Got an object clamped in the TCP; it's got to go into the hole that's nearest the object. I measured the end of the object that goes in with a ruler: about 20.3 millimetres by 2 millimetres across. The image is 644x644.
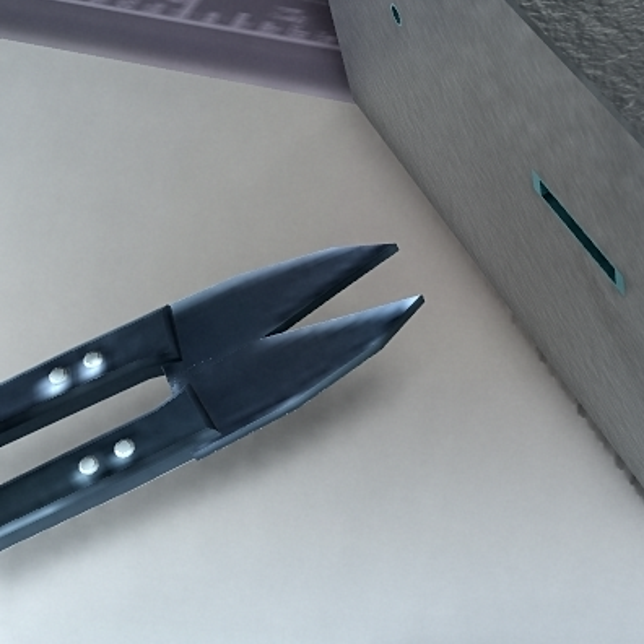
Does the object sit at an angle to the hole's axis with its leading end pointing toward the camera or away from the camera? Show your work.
If it were straight, the object would be seen about 79° from end-on
It's seen about 89° from end-on
Its rear end leans 89 - 79 = 10° away from the camera, so its leading end points toward the camera
=> Toward
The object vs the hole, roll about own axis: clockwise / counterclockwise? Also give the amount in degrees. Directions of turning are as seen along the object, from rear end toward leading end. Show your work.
Across its leading end, its midline runs from (395, 243) to (425, 301)
Matched to the hole, that would run from (397, 246) to (424, 298)
So it's rolled about 9° clockwise
=> 9° clockwise
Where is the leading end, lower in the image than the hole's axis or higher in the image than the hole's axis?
Higher
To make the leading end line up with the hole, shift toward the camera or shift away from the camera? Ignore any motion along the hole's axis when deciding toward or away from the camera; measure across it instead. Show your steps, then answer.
Leading end at (410, 272), hole at (576, 230)
Gap along the axis ≈ 22.3 mm
Pushed straight in, it lands at (550, 211)
Its miss has a component of 16.9 px away from the camera
Scale that way ≈ 2.17 px/mm
Offset = 16.9 / 2.17 = 7.8 mm
=> Toward
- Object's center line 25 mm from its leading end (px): (246, 350)
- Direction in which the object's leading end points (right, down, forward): [0.89, -0.45, 0.11]
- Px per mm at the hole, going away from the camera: 2.3
